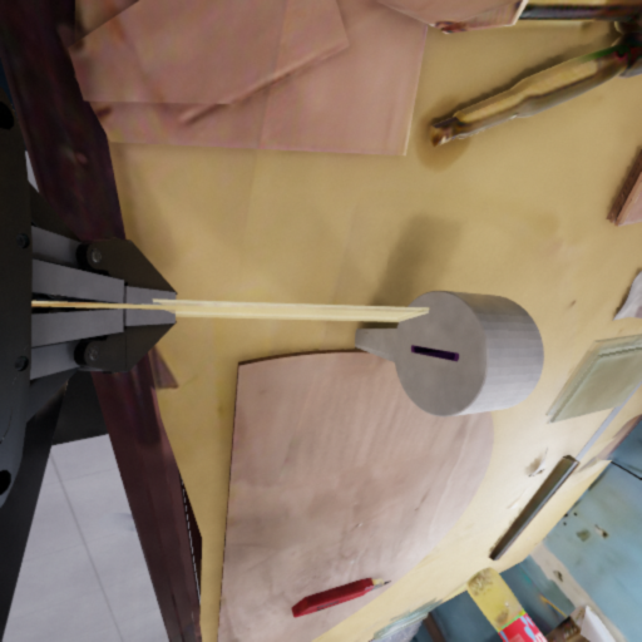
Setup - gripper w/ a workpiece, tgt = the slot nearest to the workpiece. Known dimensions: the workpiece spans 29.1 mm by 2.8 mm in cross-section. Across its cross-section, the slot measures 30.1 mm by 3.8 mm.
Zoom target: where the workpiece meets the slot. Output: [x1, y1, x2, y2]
[160, 160, 490, 490]
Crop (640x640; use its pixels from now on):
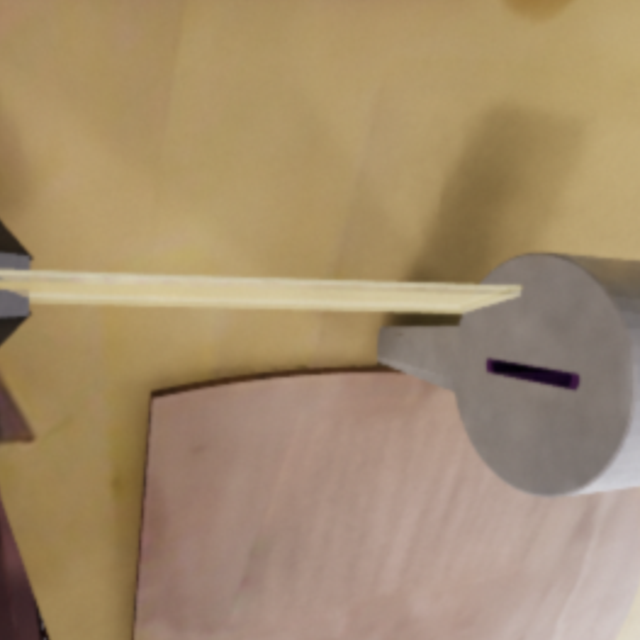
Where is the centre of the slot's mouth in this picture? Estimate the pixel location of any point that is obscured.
[529, 373]
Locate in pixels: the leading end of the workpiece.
[493, 300]
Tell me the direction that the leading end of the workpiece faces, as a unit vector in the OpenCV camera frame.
[0.96, 0.02, 0.28]
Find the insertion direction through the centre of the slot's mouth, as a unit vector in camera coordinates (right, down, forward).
[0.89, 0.03, 0.46]
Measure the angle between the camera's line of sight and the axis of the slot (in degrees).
45
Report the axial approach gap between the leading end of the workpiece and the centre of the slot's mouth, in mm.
13
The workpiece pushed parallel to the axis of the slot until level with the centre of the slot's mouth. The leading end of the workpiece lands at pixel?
[529, 301]
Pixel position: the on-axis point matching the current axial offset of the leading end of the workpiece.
[492, 373]
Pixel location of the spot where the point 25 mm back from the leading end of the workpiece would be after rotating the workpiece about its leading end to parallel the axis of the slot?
[419, 296]
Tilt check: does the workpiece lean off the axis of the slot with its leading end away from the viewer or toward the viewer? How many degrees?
11° toward
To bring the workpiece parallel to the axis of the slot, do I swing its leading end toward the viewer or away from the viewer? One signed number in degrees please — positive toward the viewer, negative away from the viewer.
-11
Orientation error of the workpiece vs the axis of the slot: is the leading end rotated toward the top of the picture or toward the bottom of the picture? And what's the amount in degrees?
0°
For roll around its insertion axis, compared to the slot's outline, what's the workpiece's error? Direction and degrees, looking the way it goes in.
Counterclockwise 13°
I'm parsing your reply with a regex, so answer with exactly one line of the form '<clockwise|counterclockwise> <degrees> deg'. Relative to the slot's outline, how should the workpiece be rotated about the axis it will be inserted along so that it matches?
clockwise 13 deg
